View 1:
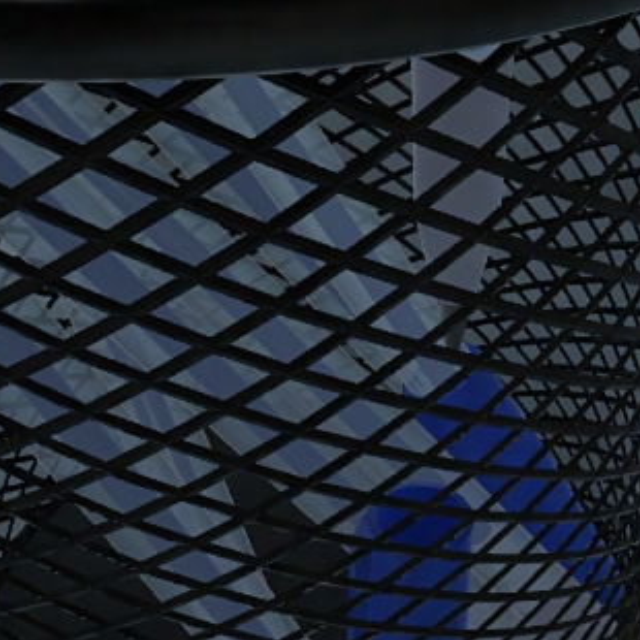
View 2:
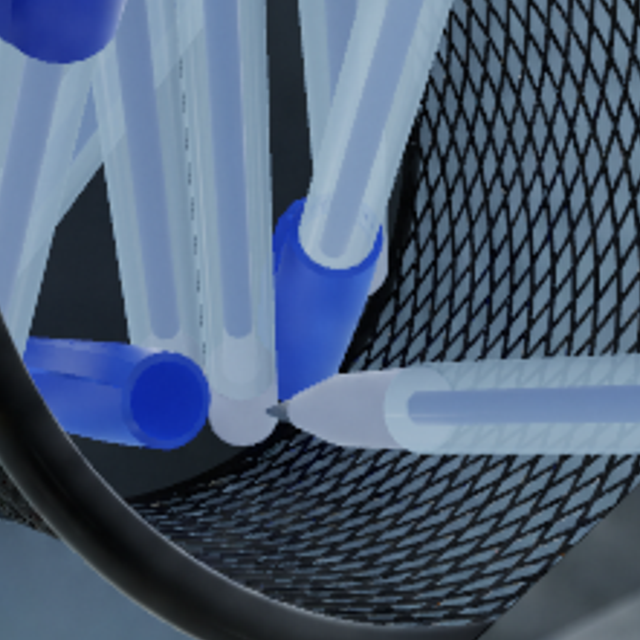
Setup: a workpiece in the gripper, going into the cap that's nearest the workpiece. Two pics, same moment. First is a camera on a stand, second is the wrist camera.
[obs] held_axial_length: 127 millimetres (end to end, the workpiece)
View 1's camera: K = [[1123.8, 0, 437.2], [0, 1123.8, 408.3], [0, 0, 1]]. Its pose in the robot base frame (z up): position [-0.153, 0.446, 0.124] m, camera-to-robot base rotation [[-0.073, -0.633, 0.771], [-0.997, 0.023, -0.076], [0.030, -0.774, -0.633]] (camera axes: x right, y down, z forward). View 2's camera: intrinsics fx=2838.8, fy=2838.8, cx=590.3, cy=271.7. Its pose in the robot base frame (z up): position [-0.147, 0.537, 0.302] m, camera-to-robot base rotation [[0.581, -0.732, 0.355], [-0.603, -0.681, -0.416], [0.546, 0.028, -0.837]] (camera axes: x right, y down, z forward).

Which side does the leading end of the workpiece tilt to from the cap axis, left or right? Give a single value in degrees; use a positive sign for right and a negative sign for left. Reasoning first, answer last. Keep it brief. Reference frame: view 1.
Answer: Leading end at (452, 362)
20 mm back along its center line: (460, 117)
If it were straight, that would be at (463, 129)
The difference has a component of 2.9 px left
At about 14.44 px/mm, that's 2.9 / 14.44 = 0.2 mm
Its tail end leans asin(0.2 / 20) = 1° that way, so its leading end points right
Final answer: 1
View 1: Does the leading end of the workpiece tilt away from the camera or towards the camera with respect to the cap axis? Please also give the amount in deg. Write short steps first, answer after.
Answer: Leading end at (452, 362)
20 mm back along its center line: (460, 117)
If it were straight, that would be at (463, 129)
The difference has a component of 13.4 px away from the camera
At about 6.29 px/mm, that's 13.4 / 6.29 = 2.1 mm
Its tail end leans asin(2.1 / 20) = 6° that way, so its leading end points towards the camera
Final answer: 6° towards
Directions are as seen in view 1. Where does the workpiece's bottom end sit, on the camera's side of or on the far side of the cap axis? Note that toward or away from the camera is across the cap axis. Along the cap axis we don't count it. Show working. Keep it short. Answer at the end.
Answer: View 1: leading end at (452, 362), cap at (419, 516)
View 2: leading end at (268, 411), cap at (166, 400)
Let g be the gap along the axis, d the offset away from view 1's camera, and s the offset to the right in view 1
s ≈ 2.2 mm
In view 1 it looks 12.2 mm out along the axis: 0.71 g + 0.7 d - 0.01 s = 12.2
In view 2 it looks -0.4 mm across the axis (down is positive): -0.78 d + 0.63 s = -0.4
Solving: g = 15.0 mm, d = 2.3 mm
Final answer: far side
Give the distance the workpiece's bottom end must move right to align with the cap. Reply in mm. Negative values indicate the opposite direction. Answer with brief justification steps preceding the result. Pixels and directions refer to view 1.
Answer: Leading end at (452, 362), cap at (419, 516)
Gap along the axis ≈ 15.0 mm
Pushed straight in, it lands at (445, 498)
Its miss has a component of 25.2 px right
Scale that way ≈ 11.45 px/mm
Offset = 25.2 / 11.45 = 2.2 mm
Final answer: -2.2
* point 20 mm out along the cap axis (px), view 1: (425, 326)
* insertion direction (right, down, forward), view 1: [-0.03, 0.77, 0.63]
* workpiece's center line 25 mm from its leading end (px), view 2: (421, 408)
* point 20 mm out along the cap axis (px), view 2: (261, 415)
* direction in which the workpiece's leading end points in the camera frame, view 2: [-0.61, 0.05, 0.79]
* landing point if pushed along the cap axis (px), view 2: (197, 400)
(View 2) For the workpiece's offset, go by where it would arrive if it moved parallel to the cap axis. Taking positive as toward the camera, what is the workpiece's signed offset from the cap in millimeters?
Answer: -3.2 mm
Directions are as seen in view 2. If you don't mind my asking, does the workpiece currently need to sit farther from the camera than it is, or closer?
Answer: closer
